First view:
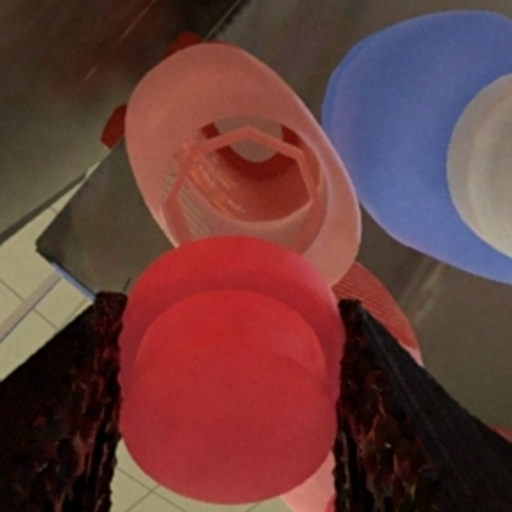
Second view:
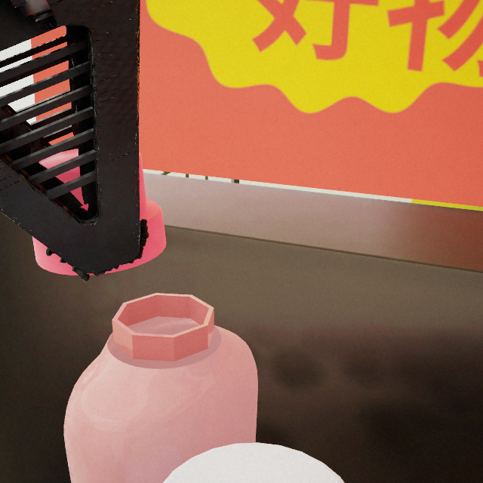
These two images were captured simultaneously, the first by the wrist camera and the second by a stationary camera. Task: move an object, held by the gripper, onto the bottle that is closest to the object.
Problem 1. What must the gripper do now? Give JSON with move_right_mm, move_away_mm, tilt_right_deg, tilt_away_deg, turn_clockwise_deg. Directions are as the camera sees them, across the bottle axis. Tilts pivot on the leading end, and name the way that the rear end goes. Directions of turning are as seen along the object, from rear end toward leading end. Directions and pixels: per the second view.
{"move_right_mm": 16.8, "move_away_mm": 0.4, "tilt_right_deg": 3, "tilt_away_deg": 0, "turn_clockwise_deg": 0}
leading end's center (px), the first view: (231, 336)
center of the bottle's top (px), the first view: (244, 208)
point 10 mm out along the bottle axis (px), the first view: (244, 222)
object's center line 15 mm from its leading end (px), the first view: (229, 385)
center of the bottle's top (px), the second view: (164, 313)
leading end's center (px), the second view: (102, 249)
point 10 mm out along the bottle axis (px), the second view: (162, 283)
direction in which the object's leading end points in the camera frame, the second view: [0.05, 0.93, 0.36]
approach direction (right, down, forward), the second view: [0.00, 0.94, 0.34]
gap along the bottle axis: 21.9 mm
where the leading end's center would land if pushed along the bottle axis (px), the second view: (107, 318)
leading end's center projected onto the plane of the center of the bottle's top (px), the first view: (233, 289)
